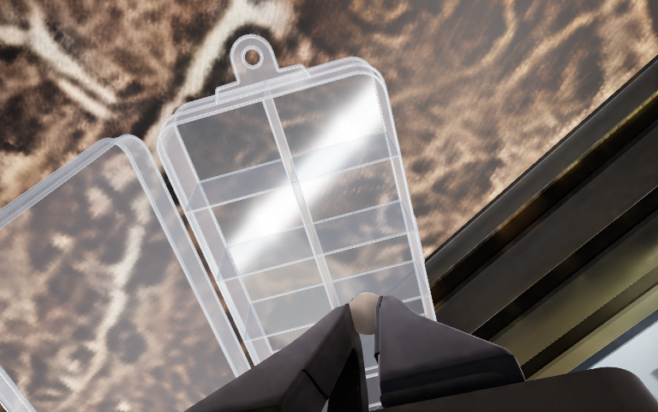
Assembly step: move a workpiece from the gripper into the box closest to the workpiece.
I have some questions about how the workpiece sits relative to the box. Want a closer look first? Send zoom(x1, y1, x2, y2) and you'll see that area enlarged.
zoom(290, 200, 500, 410)
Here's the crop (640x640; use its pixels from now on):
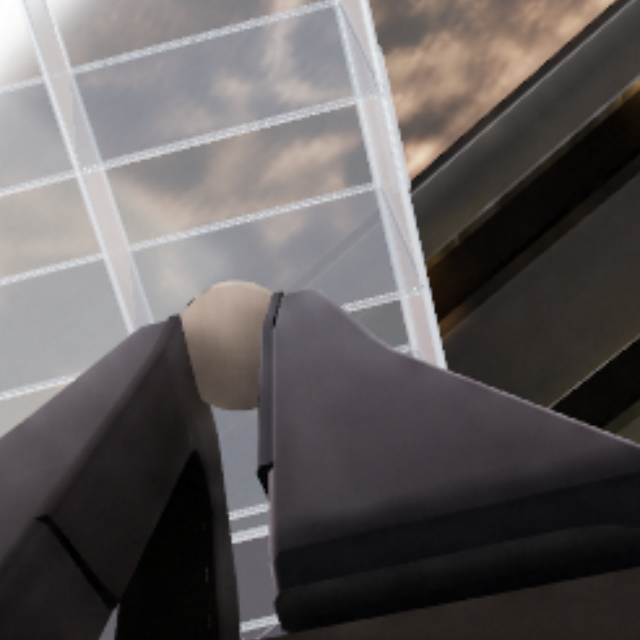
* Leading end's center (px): x=237, y=340
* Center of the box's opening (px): x=256, y=231
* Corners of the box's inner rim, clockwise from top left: x=82, y=174, x=379, y=96, x=420, y=285, x=143, y=356
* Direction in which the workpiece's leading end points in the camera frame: [0.12, -0.01, 0.99]
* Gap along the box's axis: 10 mm
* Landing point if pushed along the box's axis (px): x=224, y=277
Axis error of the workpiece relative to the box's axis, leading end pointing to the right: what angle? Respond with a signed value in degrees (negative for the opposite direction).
4
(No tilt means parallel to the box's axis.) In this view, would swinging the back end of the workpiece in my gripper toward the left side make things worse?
Yes
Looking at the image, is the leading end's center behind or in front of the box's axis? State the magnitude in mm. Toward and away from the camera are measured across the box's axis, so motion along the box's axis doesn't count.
Behind, 5 mm
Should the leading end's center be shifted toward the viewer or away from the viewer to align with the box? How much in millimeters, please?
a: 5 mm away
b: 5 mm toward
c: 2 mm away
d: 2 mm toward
b
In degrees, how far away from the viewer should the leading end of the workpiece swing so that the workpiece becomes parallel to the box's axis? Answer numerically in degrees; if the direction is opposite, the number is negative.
-30
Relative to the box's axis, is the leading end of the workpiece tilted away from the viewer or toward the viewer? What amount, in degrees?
Away, 30 degrees
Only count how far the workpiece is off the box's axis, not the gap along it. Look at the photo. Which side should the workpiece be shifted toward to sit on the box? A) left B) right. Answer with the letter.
B
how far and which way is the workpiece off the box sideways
4 mm left
